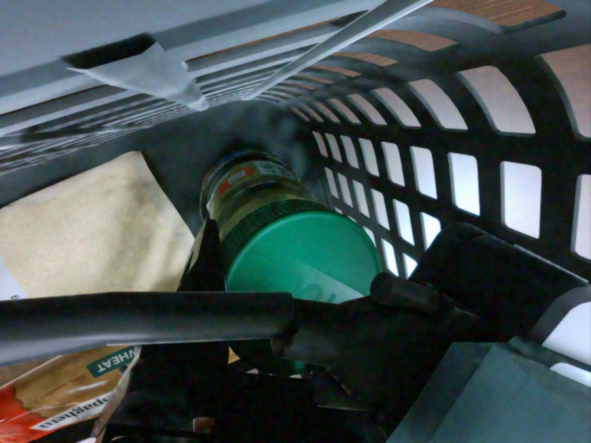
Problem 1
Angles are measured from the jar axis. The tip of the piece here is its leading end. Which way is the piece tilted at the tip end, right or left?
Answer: Left
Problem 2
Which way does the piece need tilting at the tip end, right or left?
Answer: Right
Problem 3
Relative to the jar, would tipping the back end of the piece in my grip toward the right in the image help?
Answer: No
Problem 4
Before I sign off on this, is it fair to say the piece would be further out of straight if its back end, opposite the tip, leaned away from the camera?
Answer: No
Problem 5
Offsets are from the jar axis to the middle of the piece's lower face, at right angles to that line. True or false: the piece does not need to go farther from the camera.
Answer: False
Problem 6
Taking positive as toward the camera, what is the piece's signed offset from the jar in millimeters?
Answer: +5.0 mm
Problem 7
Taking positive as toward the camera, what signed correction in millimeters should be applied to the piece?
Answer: -5.0 mm
